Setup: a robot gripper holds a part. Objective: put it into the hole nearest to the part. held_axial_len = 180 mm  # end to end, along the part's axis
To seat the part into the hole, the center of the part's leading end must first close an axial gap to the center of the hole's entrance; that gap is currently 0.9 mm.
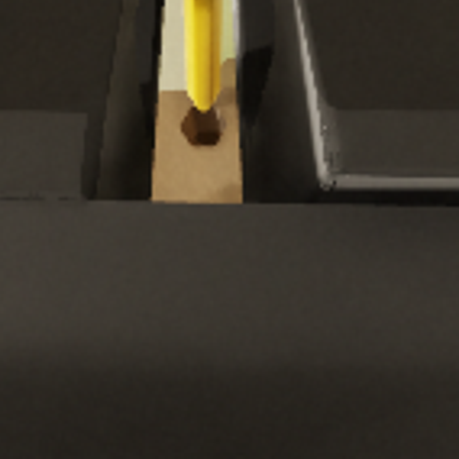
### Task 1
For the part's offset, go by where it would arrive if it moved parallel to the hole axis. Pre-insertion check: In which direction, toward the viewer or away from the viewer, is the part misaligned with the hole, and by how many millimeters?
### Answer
Away from the viewer, 5 mm
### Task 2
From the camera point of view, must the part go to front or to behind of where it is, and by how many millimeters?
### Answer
To front, 5 mm
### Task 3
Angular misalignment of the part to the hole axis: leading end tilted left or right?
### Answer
Left
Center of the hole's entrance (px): (203, 125)
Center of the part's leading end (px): (203, 105)
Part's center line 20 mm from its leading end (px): (203, 62)
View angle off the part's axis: 28°
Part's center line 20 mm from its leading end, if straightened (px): (193, 62)
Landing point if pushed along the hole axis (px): (204, 107)
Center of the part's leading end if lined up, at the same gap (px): (202, 123)
